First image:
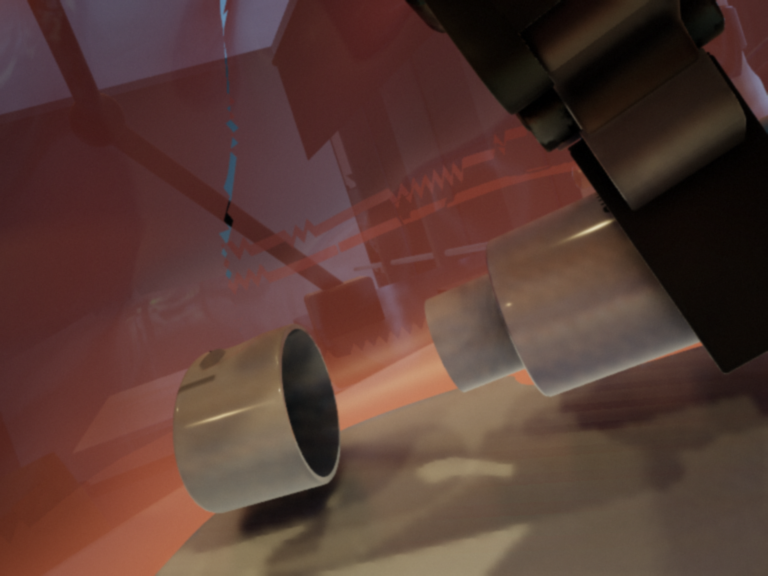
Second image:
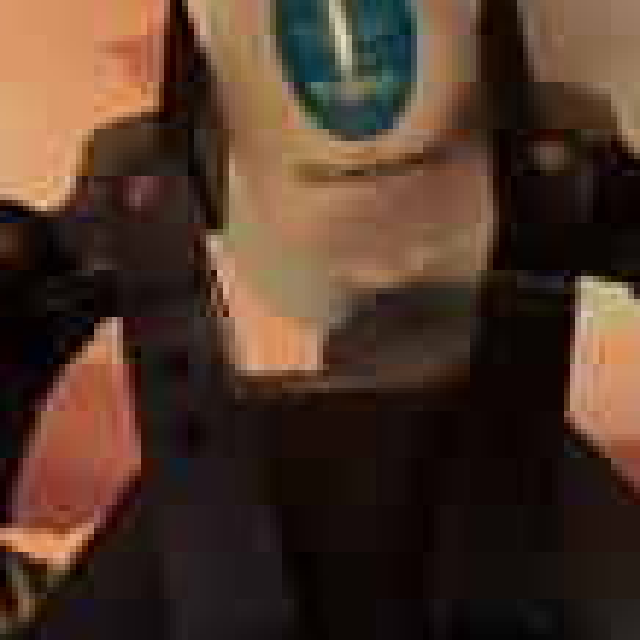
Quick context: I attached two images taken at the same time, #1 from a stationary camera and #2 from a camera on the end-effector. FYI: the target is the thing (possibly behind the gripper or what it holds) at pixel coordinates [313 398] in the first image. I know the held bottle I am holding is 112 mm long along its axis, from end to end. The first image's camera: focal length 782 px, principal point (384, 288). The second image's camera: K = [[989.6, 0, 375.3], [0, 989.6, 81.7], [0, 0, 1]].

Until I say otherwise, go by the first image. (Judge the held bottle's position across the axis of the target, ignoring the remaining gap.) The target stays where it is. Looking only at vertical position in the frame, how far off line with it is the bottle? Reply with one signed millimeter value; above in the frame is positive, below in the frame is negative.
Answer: +2 mm
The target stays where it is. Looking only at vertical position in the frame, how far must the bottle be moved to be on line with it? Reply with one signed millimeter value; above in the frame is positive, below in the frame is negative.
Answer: -2 mm
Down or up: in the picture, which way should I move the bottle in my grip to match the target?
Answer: down
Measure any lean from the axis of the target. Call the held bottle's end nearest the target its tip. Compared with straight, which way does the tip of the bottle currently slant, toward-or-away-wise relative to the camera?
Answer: Away from the camera
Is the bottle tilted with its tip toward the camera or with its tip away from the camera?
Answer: It's tilted 10° with its tip away from the camera.
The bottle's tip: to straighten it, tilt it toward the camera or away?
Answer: Toward, by 10°.
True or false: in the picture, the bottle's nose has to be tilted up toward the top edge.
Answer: True
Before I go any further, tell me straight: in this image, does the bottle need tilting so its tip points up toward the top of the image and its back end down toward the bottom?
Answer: Yes
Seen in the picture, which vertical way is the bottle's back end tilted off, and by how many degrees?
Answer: Up, 5°
